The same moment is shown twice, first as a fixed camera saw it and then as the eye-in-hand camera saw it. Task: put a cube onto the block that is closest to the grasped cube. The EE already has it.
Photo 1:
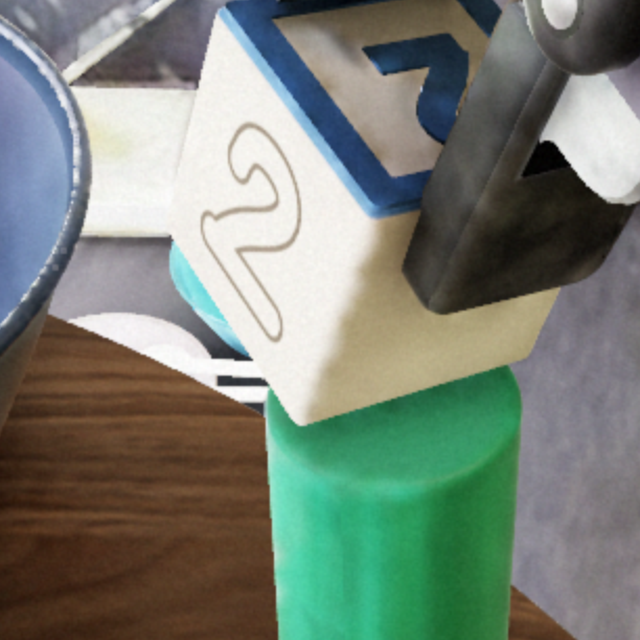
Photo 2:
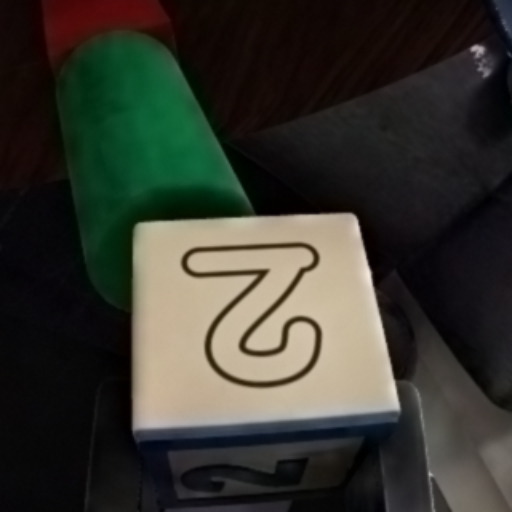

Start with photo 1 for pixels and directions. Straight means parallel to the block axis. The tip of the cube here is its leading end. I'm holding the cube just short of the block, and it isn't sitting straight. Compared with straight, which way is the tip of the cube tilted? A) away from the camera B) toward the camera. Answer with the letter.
A
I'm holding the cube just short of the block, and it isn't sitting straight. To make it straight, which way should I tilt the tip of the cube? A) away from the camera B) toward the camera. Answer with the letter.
B
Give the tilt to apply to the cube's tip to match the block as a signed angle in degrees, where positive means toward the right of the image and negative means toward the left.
+16°
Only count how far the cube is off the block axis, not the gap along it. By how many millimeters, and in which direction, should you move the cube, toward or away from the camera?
6.9 mm toward the camera
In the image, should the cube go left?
No
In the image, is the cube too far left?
Yes
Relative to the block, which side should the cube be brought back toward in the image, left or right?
Right
